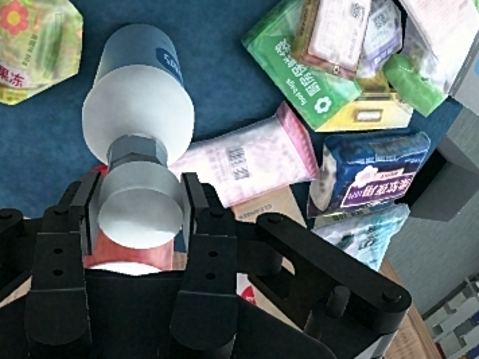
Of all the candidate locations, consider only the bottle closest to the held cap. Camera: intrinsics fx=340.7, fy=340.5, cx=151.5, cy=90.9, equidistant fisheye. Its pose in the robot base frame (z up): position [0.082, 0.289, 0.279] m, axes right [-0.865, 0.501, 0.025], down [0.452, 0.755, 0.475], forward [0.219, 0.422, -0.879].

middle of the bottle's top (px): x=137, y=176
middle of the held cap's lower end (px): x=141, y=194
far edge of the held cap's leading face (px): x=140, y=223
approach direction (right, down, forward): [-0.03, -0.48, 0.88]
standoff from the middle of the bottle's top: 16.4 mm
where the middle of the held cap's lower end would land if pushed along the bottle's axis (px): x=141, y=170
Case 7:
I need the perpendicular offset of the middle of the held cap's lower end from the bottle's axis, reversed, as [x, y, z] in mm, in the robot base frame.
[3.8, 2.5, 0.0]
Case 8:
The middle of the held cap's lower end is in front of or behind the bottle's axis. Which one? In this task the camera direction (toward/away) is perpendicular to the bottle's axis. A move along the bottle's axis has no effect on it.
in front
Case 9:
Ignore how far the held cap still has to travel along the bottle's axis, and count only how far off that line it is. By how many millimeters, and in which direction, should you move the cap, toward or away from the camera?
4.1 mm away from the camera
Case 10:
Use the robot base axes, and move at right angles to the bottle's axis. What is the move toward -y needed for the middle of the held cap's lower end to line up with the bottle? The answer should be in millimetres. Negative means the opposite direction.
-2.5
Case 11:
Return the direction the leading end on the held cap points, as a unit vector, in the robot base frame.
[0.05, 0.10, -0.99]
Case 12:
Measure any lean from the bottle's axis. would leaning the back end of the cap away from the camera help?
yes
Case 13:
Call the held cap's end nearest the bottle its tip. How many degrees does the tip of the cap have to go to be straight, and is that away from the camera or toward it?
6°, toward the camera
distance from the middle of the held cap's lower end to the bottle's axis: 4.6 mm
